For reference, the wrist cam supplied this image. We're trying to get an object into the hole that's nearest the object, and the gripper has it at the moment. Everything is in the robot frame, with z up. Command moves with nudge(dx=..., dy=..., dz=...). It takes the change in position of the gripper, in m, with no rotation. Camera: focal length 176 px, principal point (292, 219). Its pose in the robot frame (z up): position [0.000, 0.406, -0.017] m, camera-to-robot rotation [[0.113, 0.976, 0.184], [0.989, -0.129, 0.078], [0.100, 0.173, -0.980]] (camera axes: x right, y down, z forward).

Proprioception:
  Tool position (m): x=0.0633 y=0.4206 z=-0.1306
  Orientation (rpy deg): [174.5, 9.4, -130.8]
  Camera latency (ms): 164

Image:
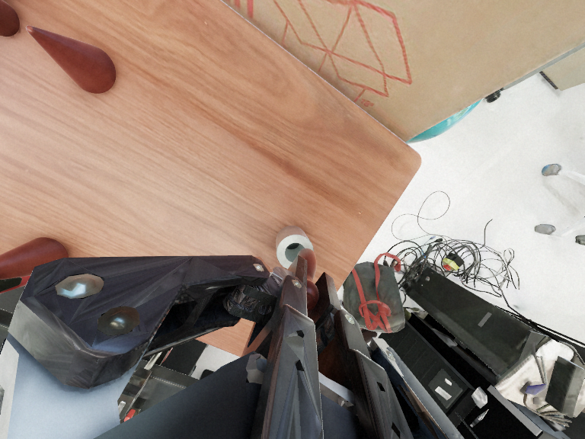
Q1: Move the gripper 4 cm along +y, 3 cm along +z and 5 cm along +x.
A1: nudge(dx=0.0500, dy=0.0400, dz=0.0300)
